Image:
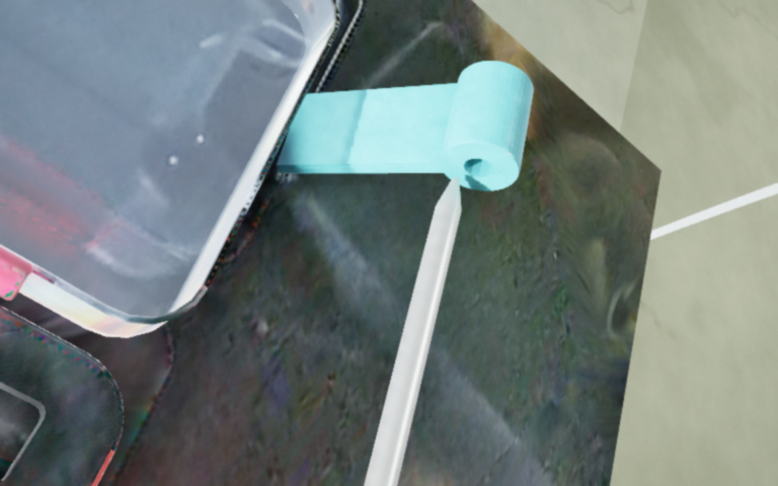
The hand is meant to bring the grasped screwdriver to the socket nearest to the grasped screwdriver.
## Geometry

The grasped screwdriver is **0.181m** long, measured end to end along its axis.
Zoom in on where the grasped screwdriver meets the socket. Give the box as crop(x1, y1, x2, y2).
crop(370, 130, 550, 310)
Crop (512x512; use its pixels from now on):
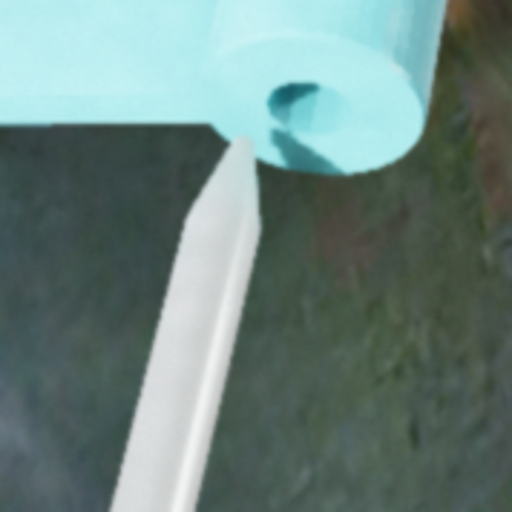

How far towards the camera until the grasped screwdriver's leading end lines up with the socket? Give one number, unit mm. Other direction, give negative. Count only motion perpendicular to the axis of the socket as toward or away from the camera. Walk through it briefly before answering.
Leading end at [244, 142], socket at [310, 108]
Gap along the axis ≈ 3.2 mm
Pushed straight in, it lands at [251, 108]
Its miss has a component of 11.5 px further from the camera
Scale that way ≈ 7.61 px/mm
Offset = 11.5 / 7.61 = 1.5 mm
Answer: 1.5

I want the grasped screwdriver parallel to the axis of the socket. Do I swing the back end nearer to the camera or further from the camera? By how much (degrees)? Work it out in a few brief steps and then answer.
If it were straight, the grasped screwdriver would be seen about 55° from end-on
It's seen about 52° from end-on
Its back end leans 55 - 52 = 3° nearer to the camera, so its leading end points further from the camera
Answer: Further, 3°
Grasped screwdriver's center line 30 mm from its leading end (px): [158, 474]
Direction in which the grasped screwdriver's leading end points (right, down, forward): [0.24, -0.81, 0.53]
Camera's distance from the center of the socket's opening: 17.0 cm
